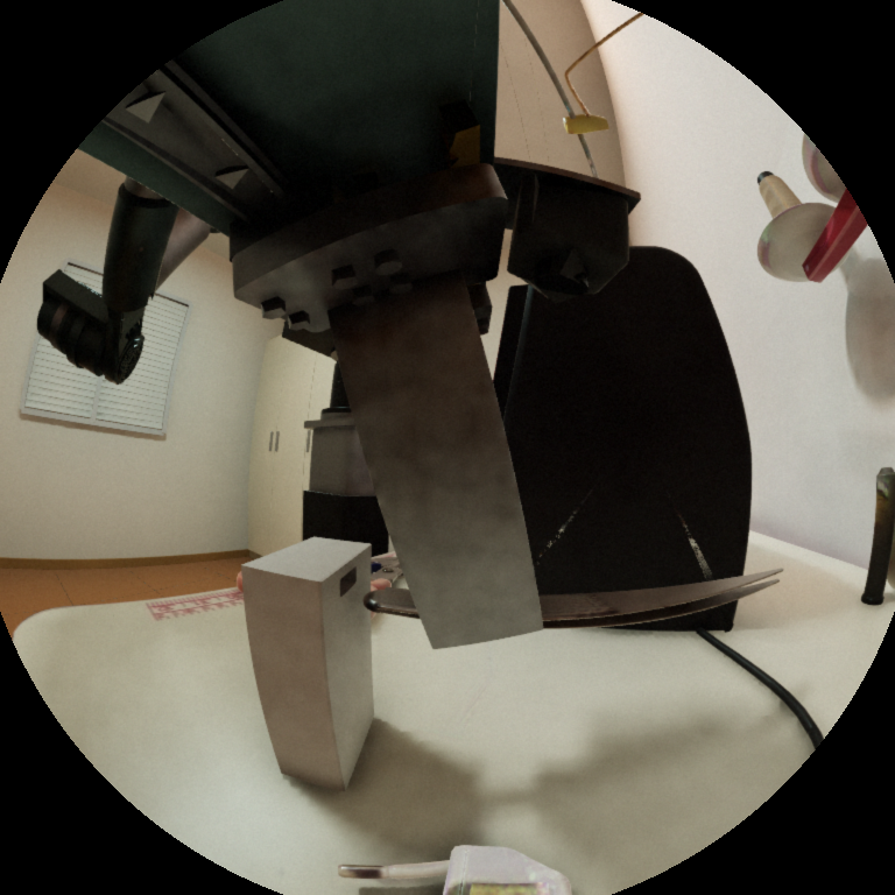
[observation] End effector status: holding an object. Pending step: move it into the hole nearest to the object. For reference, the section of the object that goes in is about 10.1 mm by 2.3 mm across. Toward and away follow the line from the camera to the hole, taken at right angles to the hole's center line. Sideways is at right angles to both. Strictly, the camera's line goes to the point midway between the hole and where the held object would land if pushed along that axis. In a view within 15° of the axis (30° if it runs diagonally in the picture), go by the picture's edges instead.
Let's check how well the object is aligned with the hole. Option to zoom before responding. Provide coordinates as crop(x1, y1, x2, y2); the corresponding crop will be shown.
crop(310, 510, 440, 640)
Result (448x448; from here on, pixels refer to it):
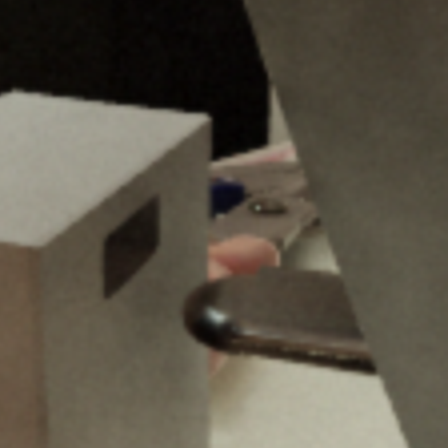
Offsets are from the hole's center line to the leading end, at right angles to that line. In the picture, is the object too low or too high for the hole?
It's too low in the picture.
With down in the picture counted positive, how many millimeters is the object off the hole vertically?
3 mm
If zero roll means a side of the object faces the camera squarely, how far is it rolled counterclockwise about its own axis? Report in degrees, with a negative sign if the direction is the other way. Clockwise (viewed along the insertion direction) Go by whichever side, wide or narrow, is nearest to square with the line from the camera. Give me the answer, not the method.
35
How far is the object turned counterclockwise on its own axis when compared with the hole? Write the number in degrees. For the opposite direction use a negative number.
12
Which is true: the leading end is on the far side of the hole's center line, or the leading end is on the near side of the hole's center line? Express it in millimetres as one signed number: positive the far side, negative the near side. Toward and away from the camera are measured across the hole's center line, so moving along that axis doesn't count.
6
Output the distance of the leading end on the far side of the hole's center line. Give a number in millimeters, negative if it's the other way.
6
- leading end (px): [184, 300]
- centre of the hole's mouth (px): [132, 245]
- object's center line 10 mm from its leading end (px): [320, 319]
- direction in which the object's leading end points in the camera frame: [-1.00, -0.07, 0.04]
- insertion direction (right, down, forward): [-1.00, -0.05, 0.04]
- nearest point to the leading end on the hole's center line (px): [167, 250]
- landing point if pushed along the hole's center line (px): [151, 295]
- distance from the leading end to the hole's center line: 7 mm
